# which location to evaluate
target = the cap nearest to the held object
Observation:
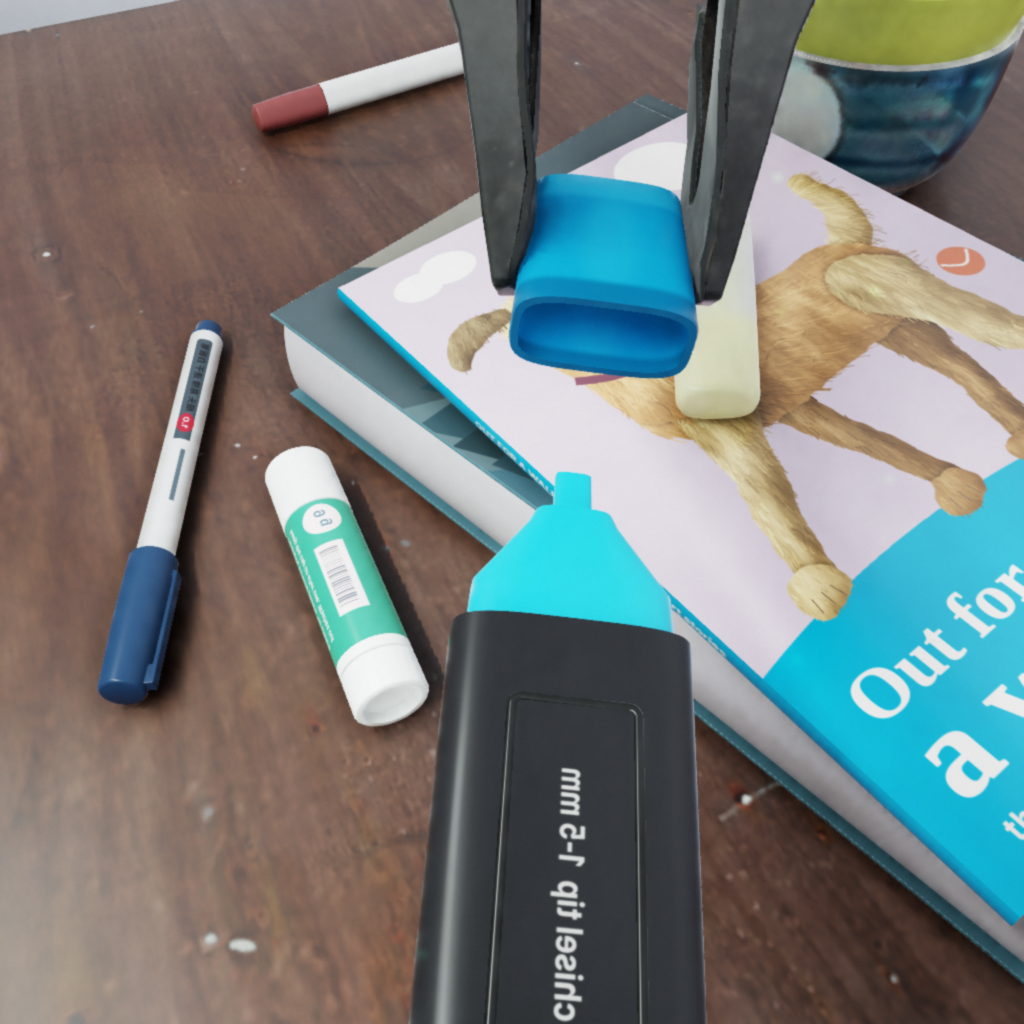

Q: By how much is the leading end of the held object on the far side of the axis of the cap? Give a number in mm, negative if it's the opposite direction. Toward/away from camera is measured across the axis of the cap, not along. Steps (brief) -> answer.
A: Leading end at (573, 473), cap at (602, 338)
Gap along the axis ≈ 25.5 mm
Pushed straight in, it lands at (578, 340)
Its miss has a component of 2.4 px farther from the camera
Scale that way ≈ 5.27 px/mm
Offset = 2.4 / 5.27 = 0.5 mm
So: 0.5
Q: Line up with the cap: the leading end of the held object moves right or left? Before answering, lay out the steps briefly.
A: Leading end at (573, 473), cap at (602, 338)
Gap along the axis ≈ 25.5 mm
Pushed straight in, it lands at (578, 340)
Its miss has a component of 23.8 px left
Scale that way ≈ 6.91 px/mm
Offset = 23.8 / 6.91 = 3.4 mm
So: Right
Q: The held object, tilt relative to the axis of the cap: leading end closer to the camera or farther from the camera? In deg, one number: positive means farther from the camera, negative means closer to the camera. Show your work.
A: Leading end at (573, 473)
50 mm back along its center line: (560, 868)
If it were straight, that would be at (557, 862)
The difference has a component of 6.9 px farther from the camera
At about 3.49 px/mm, that's 6.9 / 3.49 = 2.0 mm
Its back end leans asin(2.0 / 50) = 2° that way, so its leading end points closer to the camera
So: -2
